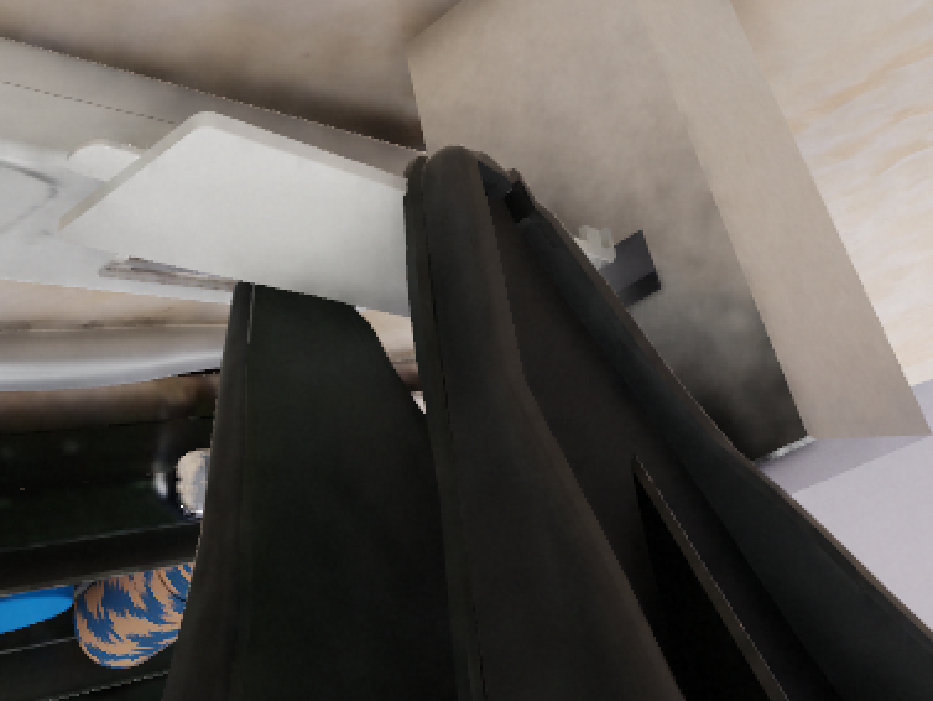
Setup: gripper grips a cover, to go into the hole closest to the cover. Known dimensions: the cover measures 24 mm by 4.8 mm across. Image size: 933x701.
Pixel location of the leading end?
[545, 283]
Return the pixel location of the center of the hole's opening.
[574, 302]
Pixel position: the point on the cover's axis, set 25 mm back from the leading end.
[408, 243]
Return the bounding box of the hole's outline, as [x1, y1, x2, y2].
[496, 228, 662, 373]
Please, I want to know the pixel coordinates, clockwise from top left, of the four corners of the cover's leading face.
[478, 300], [610, 229], [619, 263], [483, 334]
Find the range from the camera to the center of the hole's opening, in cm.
14.0 cm
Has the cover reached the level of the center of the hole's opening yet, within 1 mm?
No
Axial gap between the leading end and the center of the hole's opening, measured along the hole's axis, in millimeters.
4 mm
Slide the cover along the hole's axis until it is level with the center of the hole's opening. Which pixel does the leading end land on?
[564, 285]
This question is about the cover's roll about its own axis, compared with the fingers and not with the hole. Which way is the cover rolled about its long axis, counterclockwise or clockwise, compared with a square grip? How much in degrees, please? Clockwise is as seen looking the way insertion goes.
1° clockwise
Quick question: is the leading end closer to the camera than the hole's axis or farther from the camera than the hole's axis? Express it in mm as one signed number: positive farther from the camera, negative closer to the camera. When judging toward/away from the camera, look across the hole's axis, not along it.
2
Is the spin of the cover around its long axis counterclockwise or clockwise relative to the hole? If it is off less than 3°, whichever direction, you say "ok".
ok
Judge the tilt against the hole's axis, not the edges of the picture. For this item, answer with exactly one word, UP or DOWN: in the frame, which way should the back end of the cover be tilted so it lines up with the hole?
DOWN
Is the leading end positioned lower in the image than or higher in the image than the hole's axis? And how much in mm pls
2 mm higher
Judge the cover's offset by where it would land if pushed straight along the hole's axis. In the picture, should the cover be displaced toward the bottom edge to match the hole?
Yes
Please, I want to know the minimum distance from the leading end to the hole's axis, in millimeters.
3
